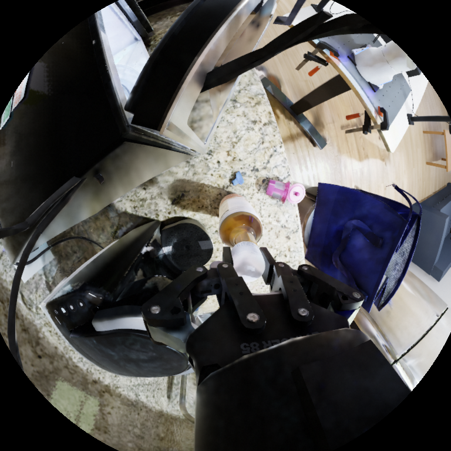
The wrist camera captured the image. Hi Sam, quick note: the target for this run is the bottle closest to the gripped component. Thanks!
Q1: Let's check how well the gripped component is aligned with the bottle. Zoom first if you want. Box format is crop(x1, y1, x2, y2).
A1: crop(190, 190, 290, 290)
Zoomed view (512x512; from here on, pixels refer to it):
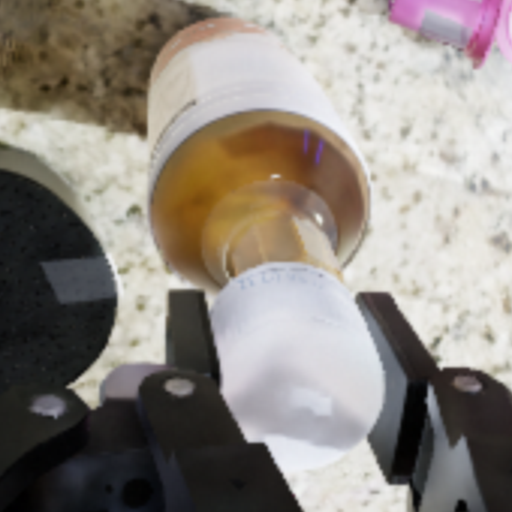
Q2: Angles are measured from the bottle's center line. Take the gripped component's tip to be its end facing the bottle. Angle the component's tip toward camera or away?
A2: toward
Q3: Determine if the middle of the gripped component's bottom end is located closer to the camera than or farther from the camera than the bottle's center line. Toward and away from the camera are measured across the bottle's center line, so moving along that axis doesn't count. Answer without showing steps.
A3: Closer
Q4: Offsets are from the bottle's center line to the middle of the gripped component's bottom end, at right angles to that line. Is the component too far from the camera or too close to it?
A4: Too close to the camera, by 14 mm.
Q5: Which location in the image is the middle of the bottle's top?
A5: (295, 303)
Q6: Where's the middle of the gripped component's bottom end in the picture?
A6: (282, 337)
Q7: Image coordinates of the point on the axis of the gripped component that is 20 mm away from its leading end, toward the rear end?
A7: (293, 387)
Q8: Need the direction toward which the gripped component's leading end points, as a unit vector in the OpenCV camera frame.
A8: [0.02, -0.26, 0.96]
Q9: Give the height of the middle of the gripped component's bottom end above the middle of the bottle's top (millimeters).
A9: 35 mm
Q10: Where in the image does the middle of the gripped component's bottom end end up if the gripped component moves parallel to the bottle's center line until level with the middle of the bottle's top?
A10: (262, 257)
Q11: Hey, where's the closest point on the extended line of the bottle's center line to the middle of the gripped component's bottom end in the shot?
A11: (321, 388)
